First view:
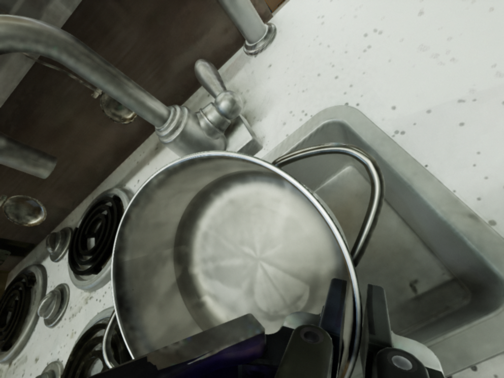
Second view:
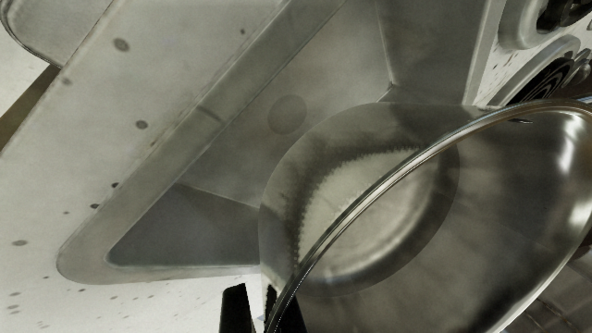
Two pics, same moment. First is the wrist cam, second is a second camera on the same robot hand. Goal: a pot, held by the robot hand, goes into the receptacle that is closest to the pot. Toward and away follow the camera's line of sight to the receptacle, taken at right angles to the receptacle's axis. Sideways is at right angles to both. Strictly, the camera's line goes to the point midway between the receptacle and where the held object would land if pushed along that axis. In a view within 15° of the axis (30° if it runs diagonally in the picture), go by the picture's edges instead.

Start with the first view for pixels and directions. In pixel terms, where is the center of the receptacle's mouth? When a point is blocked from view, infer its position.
(268, 269)
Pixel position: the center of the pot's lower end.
(259, 259)
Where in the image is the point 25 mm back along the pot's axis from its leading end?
(243, 269)
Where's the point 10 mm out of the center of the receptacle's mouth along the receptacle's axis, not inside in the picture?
(262, 268)
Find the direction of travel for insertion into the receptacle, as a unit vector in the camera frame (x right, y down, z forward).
[0.53, 0.36, 0.77]
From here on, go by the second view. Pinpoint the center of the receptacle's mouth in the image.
(337, 166)
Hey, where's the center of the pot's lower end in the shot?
(354, 202)
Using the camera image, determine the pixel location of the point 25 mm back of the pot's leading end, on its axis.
(381, 229)
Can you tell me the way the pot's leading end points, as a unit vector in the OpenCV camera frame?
[-0.28, -0.39, 0.88]
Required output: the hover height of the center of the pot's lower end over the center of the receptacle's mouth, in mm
26.2 mm
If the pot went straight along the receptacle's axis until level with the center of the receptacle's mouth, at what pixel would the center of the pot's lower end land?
(329, 174)
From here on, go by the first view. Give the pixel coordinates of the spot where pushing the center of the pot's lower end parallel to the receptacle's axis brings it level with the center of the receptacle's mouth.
(276, 264)
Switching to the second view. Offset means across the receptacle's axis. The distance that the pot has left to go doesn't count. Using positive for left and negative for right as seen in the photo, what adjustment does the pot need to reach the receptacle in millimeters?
-7.7 mm
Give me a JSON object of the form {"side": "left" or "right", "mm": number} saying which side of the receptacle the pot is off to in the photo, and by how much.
{"side": "left", "mm": 7.7}
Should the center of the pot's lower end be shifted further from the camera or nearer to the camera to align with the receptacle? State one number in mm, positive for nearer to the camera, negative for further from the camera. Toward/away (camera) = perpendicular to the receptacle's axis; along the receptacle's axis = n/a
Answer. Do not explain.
0.1
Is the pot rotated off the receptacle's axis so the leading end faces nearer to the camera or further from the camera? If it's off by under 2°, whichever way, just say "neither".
further
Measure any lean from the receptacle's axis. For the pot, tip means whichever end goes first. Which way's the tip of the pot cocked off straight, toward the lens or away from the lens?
Away
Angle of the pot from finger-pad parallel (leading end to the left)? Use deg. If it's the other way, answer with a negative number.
0.8
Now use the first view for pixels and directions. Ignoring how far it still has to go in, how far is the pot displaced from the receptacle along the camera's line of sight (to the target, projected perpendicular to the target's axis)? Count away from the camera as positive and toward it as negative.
-5.7 mm
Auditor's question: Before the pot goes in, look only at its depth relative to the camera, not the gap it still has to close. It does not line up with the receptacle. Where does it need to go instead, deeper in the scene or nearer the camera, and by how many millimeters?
Deeper in the scene, 5.7 mm
